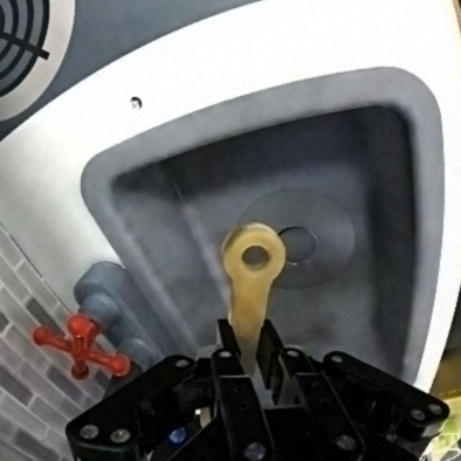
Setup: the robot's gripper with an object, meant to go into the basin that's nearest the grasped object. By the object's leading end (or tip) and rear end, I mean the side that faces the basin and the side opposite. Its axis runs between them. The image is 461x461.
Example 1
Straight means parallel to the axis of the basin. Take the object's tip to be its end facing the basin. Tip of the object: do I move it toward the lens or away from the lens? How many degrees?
Toward the lens, 13°
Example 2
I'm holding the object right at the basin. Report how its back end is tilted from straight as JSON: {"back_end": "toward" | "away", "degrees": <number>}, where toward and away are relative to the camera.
{"back_end": "toward", "degrees": 13}
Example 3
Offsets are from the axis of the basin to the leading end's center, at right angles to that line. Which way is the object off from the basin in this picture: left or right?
left
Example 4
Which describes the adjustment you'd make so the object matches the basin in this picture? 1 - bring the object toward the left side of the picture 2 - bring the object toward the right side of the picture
2
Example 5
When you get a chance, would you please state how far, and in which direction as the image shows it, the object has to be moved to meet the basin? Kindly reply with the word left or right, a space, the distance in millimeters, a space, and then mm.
right 29.8 mm
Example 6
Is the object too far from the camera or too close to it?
Too far from the camera, by 9.7 mm.
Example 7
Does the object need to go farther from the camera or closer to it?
Closer to the camera, by 9.7 mm.
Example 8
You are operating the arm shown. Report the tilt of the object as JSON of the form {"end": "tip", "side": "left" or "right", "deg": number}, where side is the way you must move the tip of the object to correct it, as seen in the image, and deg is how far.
{"end": "tip", "side": "right", "deg": 15}
